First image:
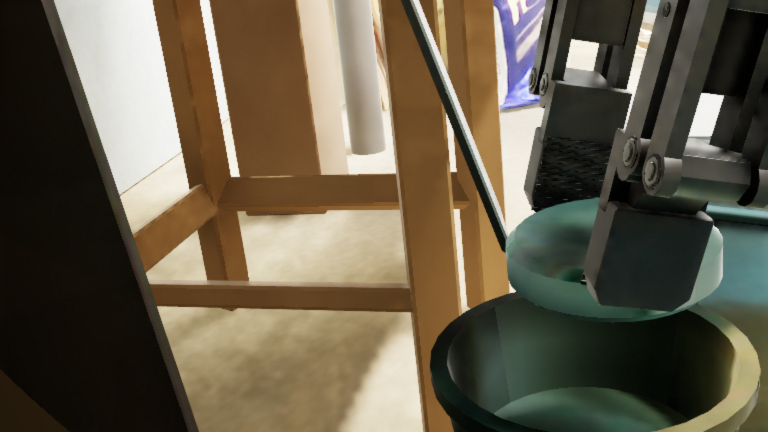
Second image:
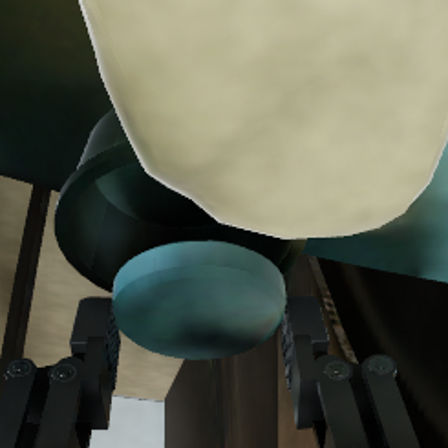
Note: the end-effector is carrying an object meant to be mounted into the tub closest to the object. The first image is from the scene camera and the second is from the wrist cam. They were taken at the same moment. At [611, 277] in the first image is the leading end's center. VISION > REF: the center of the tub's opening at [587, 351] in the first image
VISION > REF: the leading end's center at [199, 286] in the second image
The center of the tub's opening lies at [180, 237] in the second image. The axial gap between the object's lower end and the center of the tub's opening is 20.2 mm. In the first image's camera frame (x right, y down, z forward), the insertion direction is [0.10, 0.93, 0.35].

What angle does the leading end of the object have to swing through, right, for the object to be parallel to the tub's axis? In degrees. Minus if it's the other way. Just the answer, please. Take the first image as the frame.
-1
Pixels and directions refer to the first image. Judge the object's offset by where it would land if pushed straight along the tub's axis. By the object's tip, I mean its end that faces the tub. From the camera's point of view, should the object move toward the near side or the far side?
Toward the far side.
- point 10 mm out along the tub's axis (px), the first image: [586, 312]
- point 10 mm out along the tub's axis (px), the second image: [180, 265]
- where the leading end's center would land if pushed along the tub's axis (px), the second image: [197, 227]
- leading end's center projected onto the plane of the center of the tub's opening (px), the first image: [612, 360]
